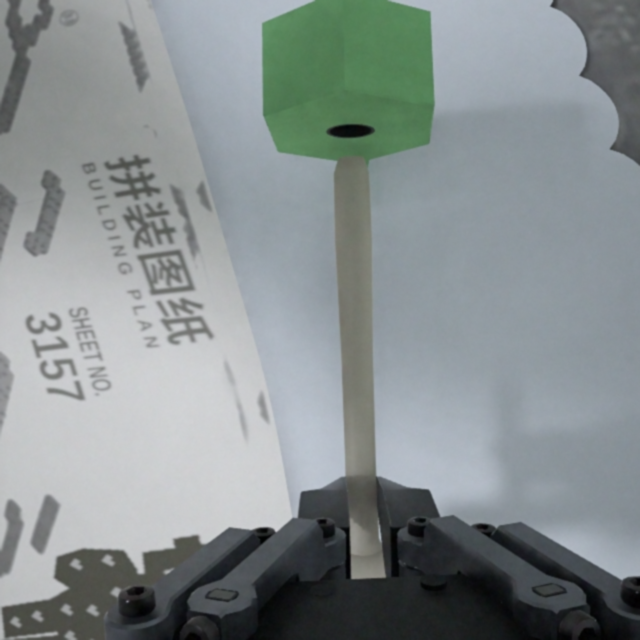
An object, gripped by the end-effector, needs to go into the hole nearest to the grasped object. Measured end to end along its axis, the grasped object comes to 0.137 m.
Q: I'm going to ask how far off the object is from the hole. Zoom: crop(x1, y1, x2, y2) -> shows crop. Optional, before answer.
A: crop(250, 90, 460, 300)
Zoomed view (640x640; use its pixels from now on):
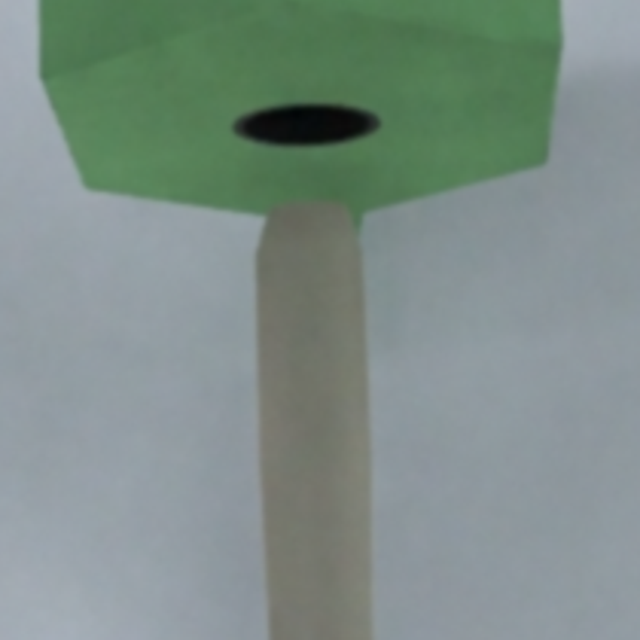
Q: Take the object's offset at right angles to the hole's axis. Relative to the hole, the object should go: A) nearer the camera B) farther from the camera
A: A
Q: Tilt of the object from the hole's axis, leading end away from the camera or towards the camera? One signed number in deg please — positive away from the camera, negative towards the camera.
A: 0.6
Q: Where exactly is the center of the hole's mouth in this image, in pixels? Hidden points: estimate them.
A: [306, 125]
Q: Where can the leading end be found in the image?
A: [307, 201]
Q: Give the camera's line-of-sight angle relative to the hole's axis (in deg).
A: 67.2°
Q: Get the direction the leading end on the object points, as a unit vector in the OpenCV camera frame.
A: [-0.02, -0.99, 0.16]
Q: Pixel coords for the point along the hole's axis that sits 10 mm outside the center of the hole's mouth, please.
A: [308, 217]
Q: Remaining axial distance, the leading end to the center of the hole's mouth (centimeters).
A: 0.61 cm
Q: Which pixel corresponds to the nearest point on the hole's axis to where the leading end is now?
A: [307, 181]
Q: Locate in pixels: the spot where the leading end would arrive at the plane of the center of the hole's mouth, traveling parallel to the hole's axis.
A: [305, 146]
